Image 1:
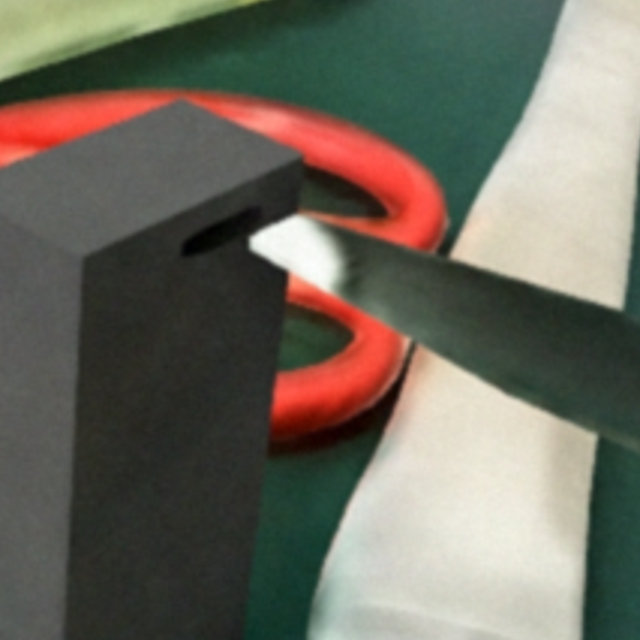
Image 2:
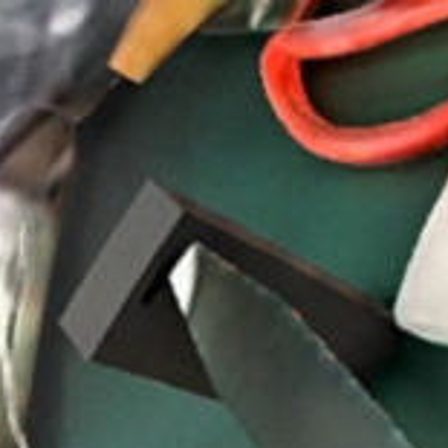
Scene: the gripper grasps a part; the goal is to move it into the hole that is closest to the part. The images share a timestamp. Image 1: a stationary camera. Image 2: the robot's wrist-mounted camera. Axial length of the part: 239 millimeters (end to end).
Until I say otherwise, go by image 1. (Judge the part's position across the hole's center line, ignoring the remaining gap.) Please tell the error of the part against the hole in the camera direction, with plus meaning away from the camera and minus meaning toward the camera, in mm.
+4 mm
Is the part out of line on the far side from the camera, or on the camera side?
On the far side from the camera, 4 mm.
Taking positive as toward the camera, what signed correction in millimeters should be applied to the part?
+4 mm
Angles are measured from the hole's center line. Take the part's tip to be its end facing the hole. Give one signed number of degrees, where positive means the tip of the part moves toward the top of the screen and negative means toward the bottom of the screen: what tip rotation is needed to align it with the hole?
2
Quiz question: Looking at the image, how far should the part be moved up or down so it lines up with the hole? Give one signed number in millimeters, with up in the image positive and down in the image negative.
-2 mm
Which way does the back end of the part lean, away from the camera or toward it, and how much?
Toward the camera, 2 degrees.
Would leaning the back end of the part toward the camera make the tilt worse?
Yes
